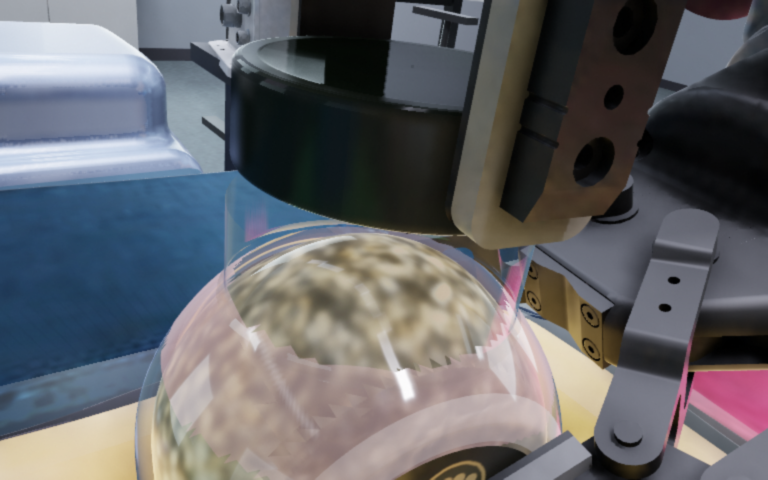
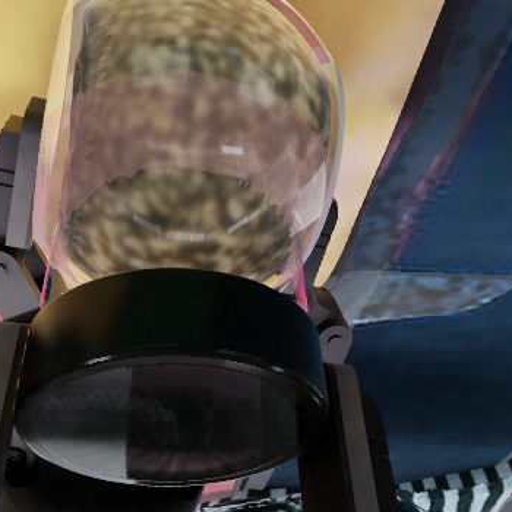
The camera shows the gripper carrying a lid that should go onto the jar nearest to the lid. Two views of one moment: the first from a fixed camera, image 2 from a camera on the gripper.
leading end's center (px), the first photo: [402, 162]
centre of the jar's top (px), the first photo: [378, 249]
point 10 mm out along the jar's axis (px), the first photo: [385, 204]
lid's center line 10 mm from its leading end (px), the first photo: [409, 111]
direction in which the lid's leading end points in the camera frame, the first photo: [-0.12, 0.89, 0.44]
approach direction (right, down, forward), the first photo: [-0.13, 0.89, 0.44]
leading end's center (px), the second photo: [176, 355]
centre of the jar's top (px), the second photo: [177, 282]
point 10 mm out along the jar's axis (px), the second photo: [176, 317]
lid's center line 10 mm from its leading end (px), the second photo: [175, 396]
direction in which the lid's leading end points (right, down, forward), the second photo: [-0.05, -0.78, 0.63]
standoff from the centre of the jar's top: 18.2 mm
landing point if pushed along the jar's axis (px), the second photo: [178, 290]
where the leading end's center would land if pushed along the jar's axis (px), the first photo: [390, 245]
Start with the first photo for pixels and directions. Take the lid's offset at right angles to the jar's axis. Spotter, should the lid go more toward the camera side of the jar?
Yes
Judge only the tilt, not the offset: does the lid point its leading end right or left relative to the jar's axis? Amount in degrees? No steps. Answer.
1 degree right
